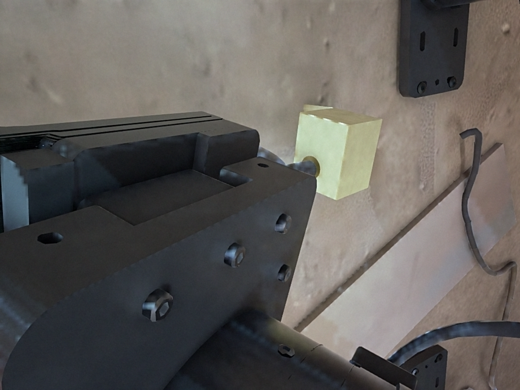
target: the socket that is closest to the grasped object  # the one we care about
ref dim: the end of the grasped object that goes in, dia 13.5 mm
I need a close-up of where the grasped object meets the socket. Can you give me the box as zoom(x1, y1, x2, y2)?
zoom(260, 140, 360, 240)
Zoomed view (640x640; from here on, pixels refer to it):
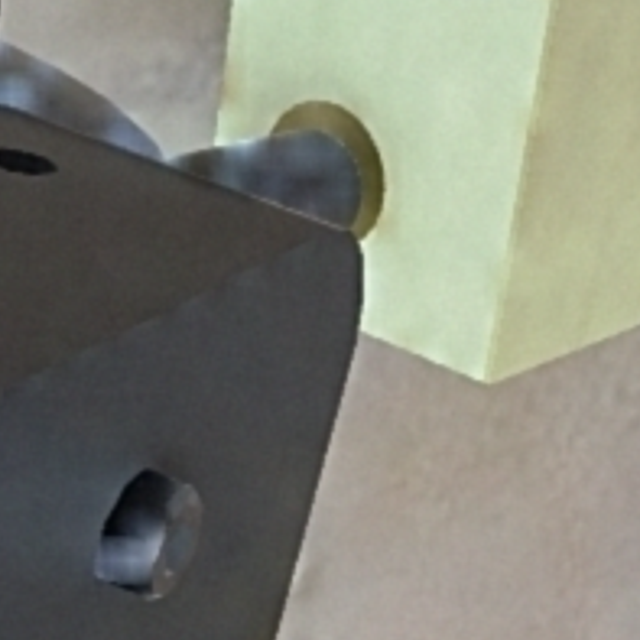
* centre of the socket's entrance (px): (323, 176)
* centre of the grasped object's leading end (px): (313, 186)
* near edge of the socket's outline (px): (382, 159)
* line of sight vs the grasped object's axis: 31 deg
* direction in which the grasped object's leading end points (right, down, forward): [0.59, -0.22, 0.78]
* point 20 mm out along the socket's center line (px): (189, 213)
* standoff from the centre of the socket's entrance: 1.5 mm
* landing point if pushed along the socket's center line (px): (322, 183)

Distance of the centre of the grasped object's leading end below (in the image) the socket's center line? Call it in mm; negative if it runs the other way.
+0.7

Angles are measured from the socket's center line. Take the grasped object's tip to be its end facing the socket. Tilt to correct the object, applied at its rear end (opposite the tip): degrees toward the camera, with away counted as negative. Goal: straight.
-9°

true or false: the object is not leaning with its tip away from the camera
false
